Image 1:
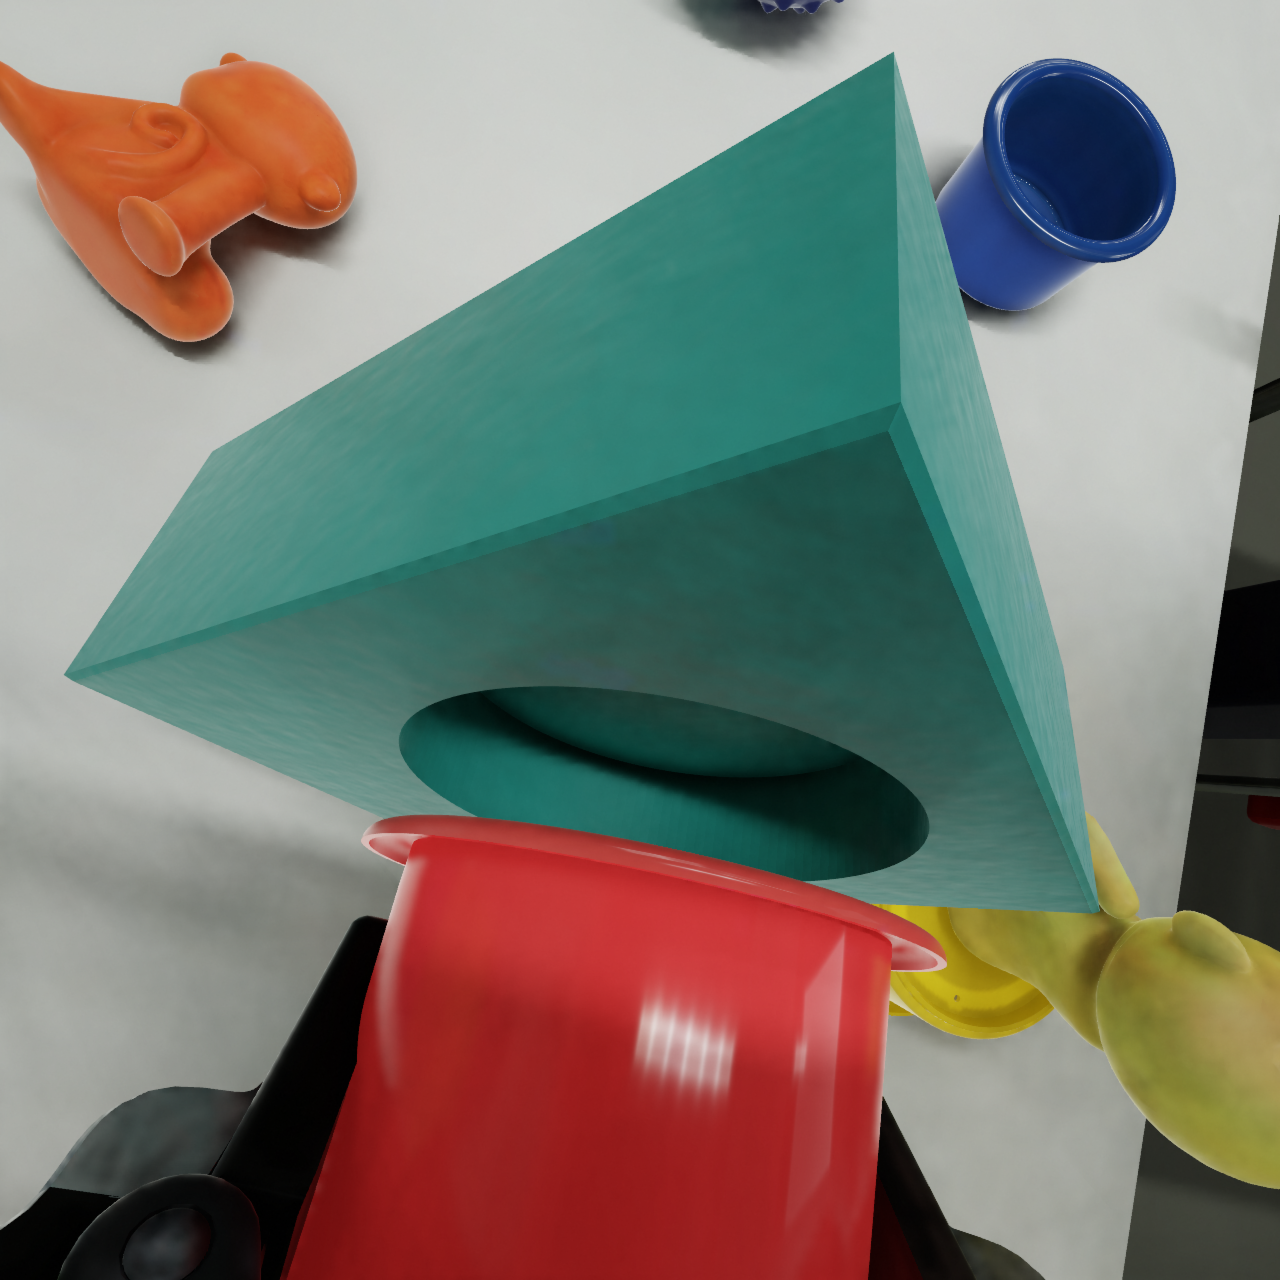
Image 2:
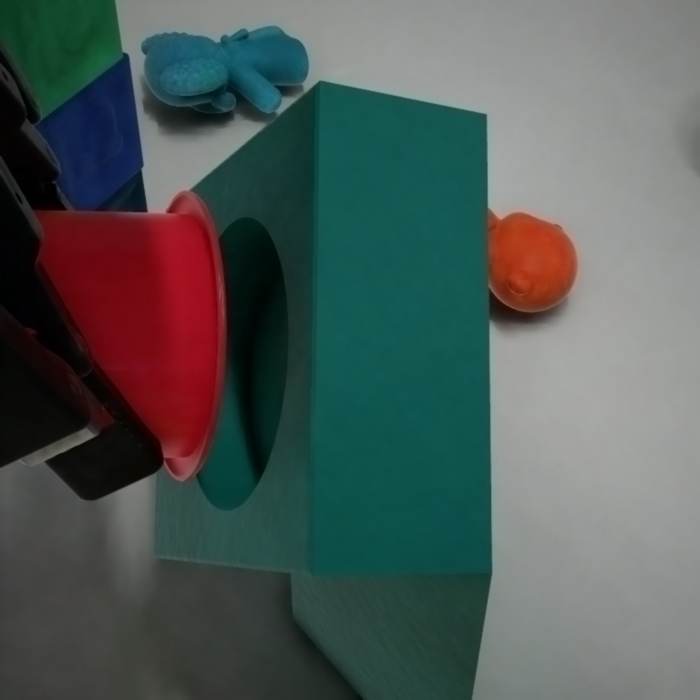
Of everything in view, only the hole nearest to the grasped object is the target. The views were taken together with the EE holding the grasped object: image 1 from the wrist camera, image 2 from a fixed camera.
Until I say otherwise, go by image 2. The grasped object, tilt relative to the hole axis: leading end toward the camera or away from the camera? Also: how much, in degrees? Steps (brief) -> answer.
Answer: Leading end at (189, 336)
20 mm back along its center line: (107, 334)
If it were straight, that would be at (108, 329)
The difference has a component of 1.2 px away from the camera
At about 1.01 px/mm, that's 1.2 / 1.01 = 1.2 mm
Its rear end leans asin(1.2 / 20) = 3° that way, so its leading end points toward the camera
Answer: toward, 3 deg

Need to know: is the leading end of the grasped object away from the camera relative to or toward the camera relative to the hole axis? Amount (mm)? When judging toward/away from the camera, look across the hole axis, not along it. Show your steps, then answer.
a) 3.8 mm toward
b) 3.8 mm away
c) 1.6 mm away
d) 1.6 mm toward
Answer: Image 2: leading end at (189, 336), hole at (230, 363)
Image 1: leading end at (647, 888), hole at (653, 809)
Let g be the gap along the axis, d the offset away from image 2's camera, and s the offset downward in image 2
s ≈ -5.9 mm
In image 2 it looks 10.4 mm out along the axis: 0.94 g + 0.34 d = 10.4
In image 1 it looks 0.9 mm across the axis (right is positive): -0.9 d + 0.43 s = 0.9
Solving: g = 12.4 mm, d = -3.8 mm
Answer: a

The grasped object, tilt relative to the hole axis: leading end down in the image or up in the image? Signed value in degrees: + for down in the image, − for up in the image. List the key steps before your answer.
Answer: Leading end at (189, 336)
20 mm back along its center line: (107, 334)
If it were straight, that would be at (108, 329)
The difference has a component of 5.6 px down in the image
At about 4.21 px/mm, that's 5.6 / 4.21 = 1.3 mm
Its rear end leans asin(1.3 / 20) = 4° that way, so its leading end points up in the image
Answer: -4
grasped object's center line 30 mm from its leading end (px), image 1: (594, 1170)
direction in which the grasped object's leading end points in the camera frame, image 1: [0.20, -0.88, 0.43]
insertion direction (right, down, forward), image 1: [0.17, -0.85, 0.51]
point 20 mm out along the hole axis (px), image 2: (153, 357)
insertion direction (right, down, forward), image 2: [0.90, 0.08, 0.44]
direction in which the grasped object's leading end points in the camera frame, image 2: [0.92, 0.01, 0.38]
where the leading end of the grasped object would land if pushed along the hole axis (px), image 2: (237, 340)
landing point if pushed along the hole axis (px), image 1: (662, 795)

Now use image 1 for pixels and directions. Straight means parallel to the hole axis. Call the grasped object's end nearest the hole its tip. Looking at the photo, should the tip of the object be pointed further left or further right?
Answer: It should be pointed further left.

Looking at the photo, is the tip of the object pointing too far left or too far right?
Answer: It's pointing too far right.
